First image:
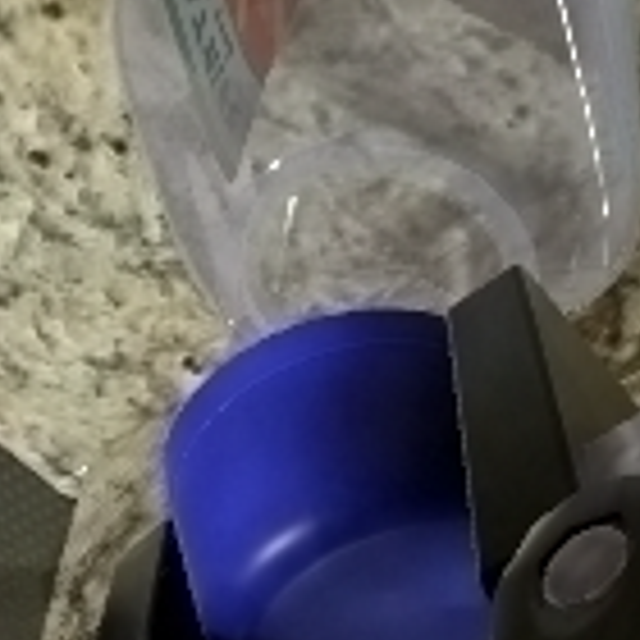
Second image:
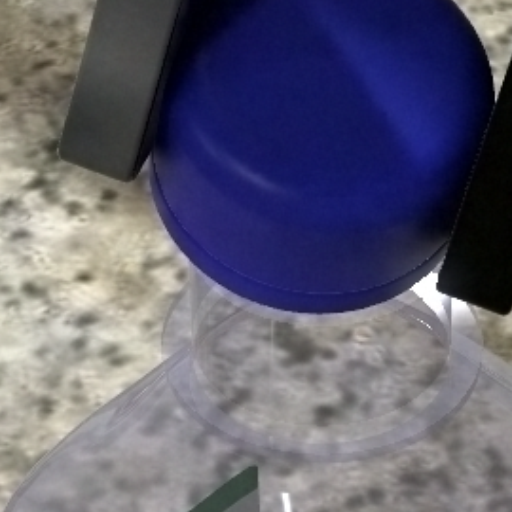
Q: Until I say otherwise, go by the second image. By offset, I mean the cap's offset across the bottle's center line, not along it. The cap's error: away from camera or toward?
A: Away from the camera.
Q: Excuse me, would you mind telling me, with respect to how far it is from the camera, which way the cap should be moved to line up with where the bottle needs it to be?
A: Nearer the camera
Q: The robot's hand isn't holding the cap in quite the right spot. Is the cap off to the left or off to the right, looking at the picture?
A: It's off to the left.
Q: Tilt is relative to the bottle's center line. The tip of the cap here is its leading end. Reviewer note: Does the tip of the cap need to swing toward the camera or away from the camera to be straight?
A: The tip needs to swing 18° toward the camera.
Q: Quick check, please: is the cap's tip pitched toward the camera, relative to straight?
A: No
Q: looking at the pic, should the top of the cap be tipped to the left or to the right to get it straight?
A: left
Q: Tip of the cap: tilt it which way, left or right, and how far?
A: 8° to the right
